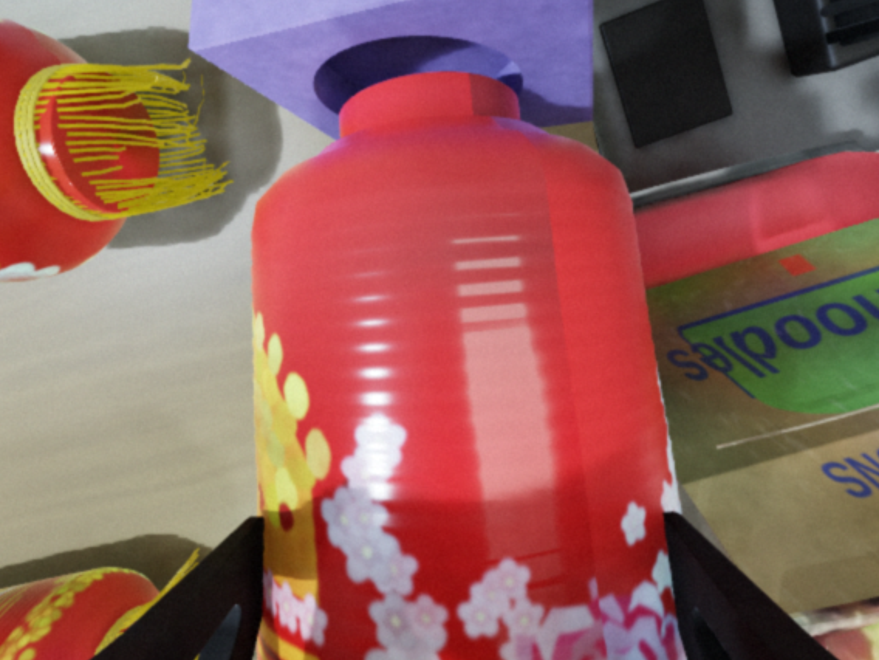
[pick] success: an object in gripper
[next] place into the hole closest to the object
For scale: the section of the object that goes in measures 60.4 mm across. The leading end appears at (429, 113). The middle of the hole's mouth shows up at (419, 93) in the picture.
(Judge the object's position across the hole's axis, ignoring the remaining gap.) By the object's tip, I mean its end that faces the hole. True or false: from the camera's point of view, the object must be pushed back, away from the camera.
False
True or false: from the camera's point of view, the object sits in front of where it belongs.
False
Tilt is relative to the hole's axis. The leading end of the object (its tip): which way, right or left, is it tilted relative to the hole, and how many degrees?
Left, 4.0°
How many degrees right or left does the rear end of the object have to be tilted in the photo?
4.0° left.
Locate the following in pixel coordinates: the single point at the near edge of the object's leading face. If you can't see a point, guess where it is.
(429, 69)
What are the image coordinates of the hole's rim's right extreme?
(522, 92)
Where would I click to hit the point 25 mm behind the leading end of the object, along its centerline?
(435, 189)
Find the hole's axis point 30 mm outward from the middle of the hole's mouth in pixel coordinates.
(420, 190)
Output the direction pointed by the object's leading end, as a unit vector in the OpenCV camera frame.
[-0.08, -0.98, 0.17]
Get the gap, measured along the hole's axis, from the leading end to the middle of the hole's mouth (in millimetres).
3.0
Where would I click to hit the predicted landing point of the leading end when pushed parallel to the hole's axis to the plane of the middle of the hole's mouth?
(428, 104)
